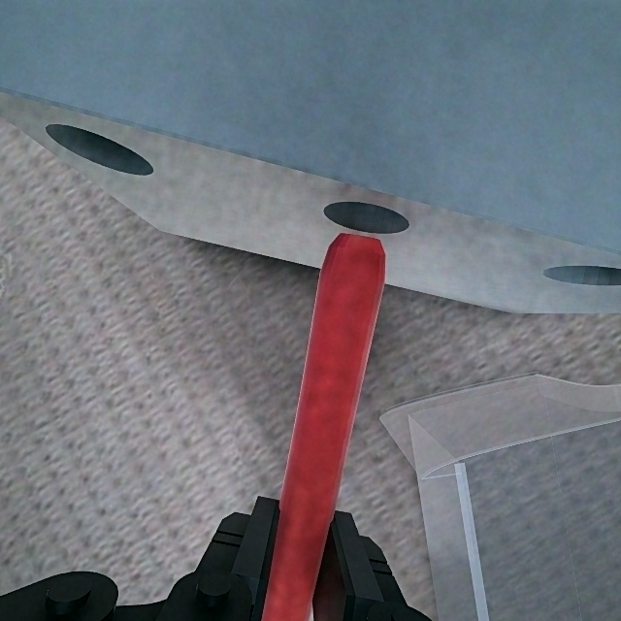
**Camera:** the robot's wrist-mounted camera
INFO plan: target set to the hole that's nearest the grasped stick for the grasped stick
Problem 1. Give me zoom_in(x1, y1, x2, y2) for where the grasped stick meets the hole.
zoom_in(200, 140, 540, 480)
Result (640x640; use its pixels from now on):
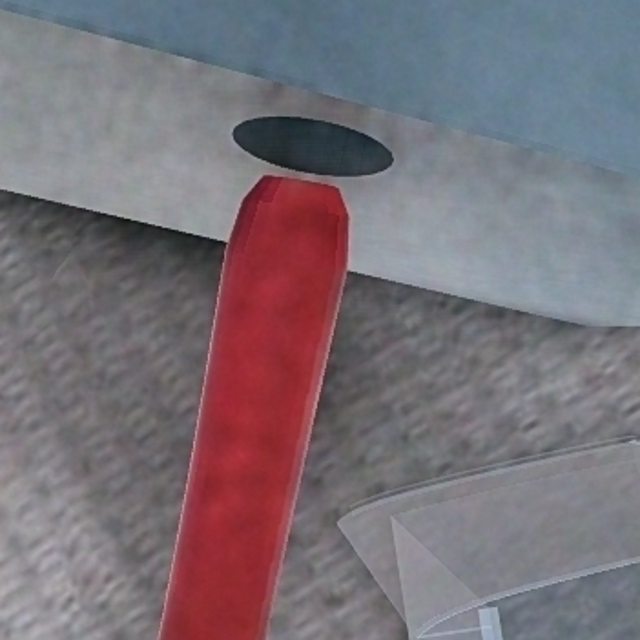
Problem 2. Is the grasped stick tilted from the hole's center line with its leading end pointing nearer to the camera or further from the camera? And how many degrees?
11.6° nearer
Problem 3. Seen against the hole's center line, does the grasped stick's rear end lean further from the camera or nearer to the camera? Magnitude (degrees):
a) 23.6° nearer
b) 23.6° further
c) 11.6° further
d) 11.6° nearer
c
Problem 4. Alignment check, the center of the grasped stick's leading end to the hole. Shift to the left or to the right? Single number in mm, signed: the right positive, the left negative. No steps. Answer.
0.3
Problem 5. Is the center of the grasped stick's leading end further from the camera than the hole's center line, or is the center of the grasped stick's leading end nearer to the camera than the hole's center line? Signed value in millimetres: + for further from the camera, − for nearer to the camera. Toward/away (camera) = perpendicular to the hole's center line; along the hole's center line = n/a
6.4
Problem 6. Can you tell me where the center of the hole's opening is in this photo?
[311, 149]
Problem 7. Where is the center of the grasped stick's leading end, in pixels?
[301, 181]
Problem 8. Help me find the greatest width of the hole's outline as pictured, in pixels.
164
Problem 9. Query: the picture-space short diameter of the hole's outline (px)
54
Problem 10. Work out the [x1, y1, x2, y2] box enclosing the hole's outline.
[232, 116, 393, 176]
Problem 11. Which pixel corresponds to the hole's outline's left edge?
[232, 135]
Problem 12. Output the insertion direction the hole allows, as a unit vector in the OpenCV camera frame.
[0.21, -0.98, 0.03]
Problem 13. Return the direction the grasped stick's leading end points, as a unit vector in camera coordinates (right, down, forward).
[0.19, -0.97, -0.17]
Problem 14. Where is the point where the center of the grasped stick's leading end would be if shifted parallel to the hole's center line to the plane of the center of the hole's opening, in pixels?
[304, 166]
